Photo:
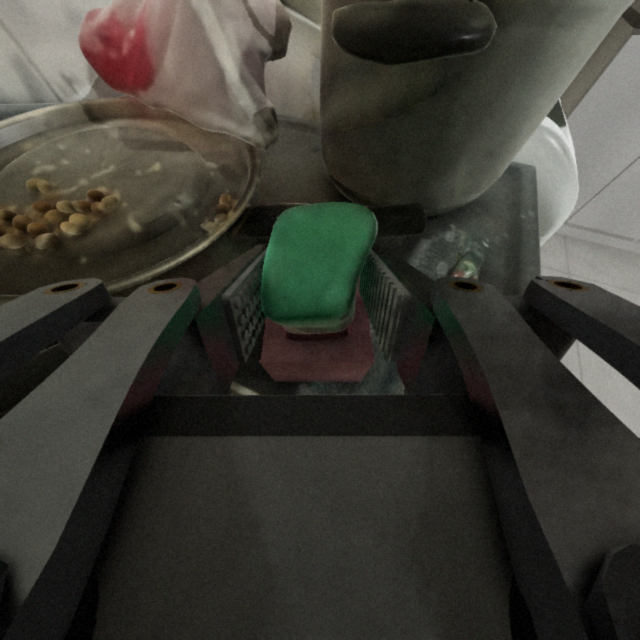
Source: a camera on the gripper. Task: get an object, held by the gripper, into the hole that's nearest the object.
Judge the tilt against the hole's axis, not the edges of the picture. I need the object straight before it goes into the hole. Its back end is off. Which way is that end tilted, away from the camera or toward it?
Toward the camera.
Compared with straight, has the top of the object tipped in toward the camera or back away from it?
It has tipped 24 degrees in toward the camera.
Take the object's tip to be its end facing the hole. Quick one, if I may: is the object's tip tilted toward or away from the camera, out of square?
Away
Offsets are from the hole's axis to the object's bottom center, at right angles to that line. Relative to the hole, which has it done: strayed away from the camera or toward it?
toward
